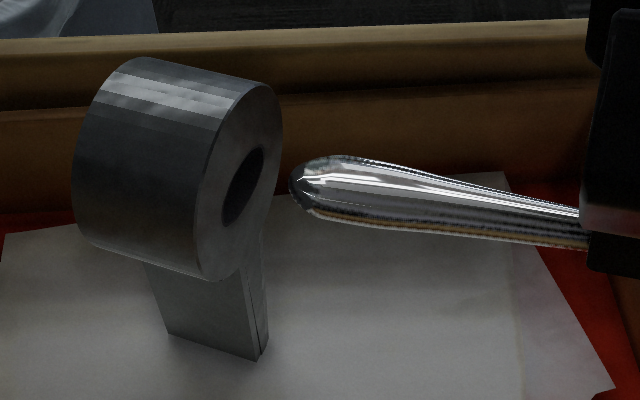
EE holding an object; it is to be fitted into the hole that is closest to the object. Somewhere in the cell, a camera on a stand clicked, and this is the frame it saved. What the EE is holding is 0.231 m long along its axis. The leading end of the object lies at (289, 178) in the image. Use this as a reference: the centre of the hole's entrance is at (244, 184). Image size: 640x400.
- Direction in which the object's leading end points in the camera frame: [-0.93, -0.19, 0.32]
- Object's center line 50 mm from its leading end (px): (473, 213)
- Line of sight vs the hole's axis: 70°
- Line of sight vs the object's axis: 69°
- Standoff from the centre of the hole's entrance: 12 mm
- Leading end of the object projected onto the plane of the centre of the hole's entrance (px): (248, 167)

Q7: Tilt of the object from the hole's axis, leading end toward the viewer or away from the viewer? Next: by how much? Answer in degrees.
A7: Away, 4°

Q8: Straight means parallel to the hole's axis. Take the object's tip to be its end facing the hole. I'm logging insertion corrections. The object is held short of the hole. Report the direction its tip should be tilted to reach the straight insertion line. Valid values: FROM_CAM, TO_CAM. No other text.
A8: TO_CAM
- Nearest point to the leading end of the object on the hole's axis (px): (285, 195)

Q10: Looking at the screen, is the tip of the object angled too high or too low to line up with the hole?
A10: Too low

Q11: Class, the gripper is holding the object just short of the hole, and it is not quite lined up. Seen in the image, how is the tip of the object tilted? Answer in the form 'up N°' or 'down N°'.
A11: down 3°
